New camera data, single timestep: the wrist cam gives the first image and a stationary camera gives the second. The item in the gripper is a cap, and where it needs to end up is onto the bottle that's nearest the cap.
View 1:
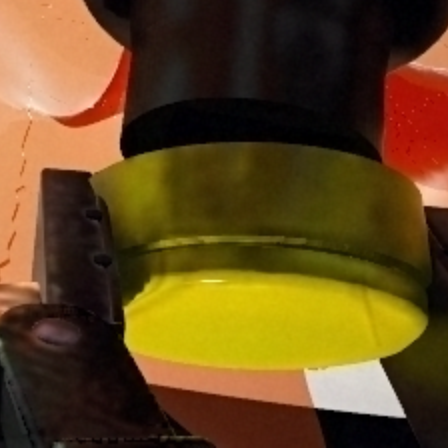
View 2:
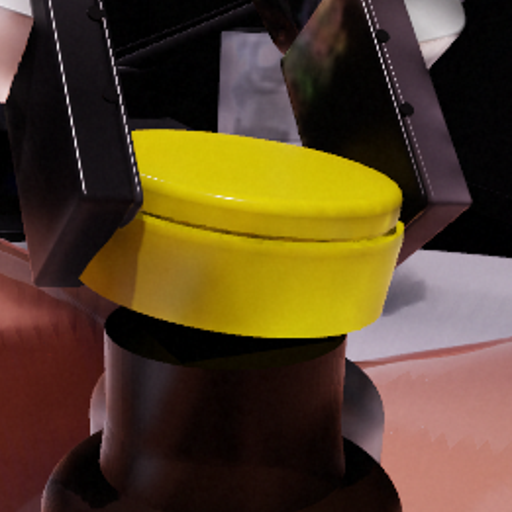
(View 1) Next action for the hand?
Swing the cap's tail end 6 degrees left and 5 degrees closer to the camera, pivoting on its leading end. Then push it straight on.
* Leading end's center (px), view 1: [246, 205]
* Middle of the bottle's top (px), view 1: [248, 160]
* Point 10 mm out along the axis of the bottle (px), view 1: [242, 236]
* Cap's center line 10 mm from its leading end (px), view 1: [249, 287]
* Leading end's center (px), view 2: [226, 278]
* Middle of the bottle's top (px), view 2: [225, 324]
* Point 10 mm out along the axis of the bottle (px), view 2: [227, 249]
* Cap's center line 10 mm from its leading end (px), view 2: [239, 202]
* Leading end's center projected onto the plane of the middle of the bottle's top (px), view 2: [225, 323]
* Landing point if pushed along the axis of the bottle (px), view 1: [249, 159]
